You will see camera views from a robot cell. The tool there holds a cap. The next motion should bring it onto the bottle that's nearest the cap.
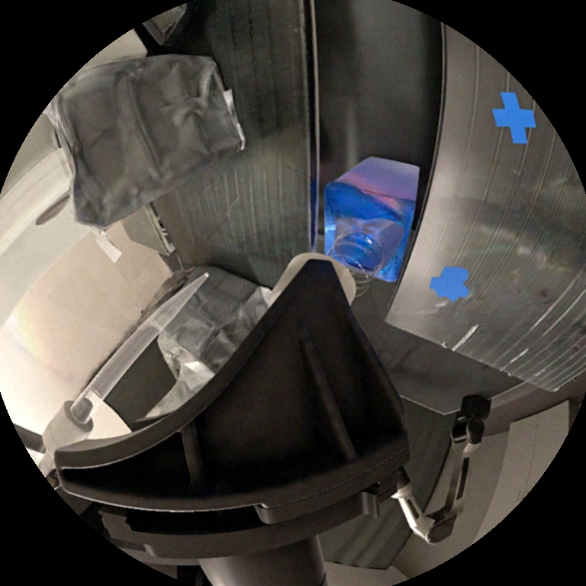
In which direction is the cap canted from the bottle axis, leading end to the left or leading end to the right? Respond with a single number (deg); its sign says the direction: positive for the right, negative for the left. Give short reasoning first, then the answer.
Leading end at [321, 281]
10 mm back along its center line: [314, 294]
If it were straight, that would be at [313, 293]
The difference has a component of 1.5 px to the right
At about 1.88 px/mm, that's 1.5 / 1.88 = 0.8 mm
Its rear end leans asin(0.8 / 10) = 5° that way, so its leading end points to the left
Answer: -5
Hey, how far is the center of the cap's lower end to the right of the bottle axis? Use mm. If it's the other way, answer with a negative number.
-10.1
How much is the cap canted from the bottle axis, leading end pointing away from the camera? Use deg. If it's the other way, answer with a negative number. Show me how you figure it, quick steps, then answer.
If it were straight, the cap would be seen about 50° from end-on
It's seen about 50° from end-on
Its rear end leans 50 - 50 = 0°
Answer: 0
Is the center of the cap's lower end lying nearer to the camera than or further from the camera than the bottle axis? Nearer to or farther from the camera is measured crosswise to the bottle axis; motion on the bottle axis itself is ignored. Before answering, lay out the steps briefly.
Leading end at [321, 281], bottle at [343, 278]
Gap along the axis ≈ 15.2 mm
Pushed straight on, it lands at [331, 265]
Its miss has a component of 4.4 px nearer to the camera
Scale that way ≈ 1.14 px/mm
Offset = 4.4 / 1.14 = 3.9 mm
Answer: Nearer
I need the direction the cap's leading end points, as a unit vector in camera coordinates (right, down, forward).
[0.44, -0.71, 0.55]
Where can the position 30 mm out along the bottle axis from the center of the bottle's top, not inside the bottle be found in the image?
[322, 313]
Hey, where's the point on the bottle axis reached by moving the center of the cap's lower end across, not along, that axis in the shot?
[333, 294]
